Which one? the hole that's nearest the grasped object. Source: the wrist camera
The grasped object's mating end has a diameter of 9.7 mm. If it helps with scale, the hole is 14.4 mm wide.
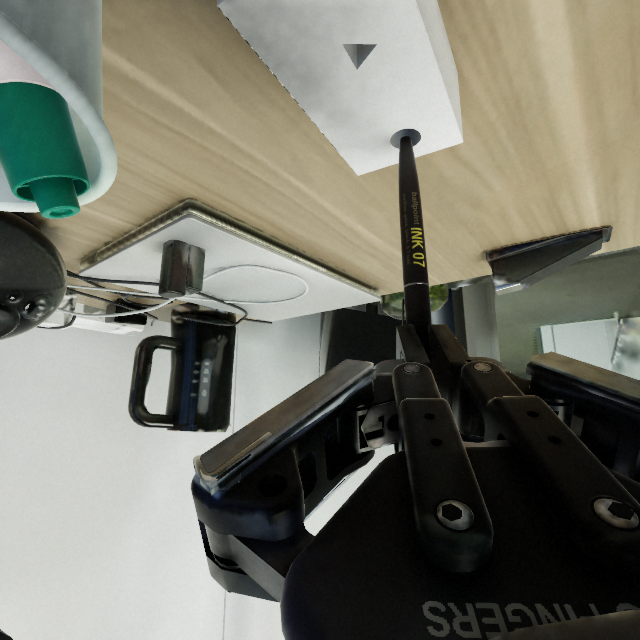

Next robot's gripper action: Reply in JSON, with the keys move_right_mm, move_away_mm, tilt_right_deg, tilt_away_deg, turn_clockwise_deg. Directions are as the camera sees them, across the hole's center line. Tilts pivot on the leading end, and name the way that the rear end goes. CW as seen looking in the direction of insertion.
{"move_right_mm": 0.1, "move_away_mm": -0.1, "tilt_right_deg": -1, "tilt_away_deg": 0, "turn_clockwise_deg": 0}
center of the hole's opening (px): (405, 139)
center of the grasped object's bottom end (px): (405, 139)
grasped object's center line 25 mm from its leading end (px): (408, 186)
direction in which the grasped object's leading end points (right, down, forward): [-0.01, -0.97, 0.24]
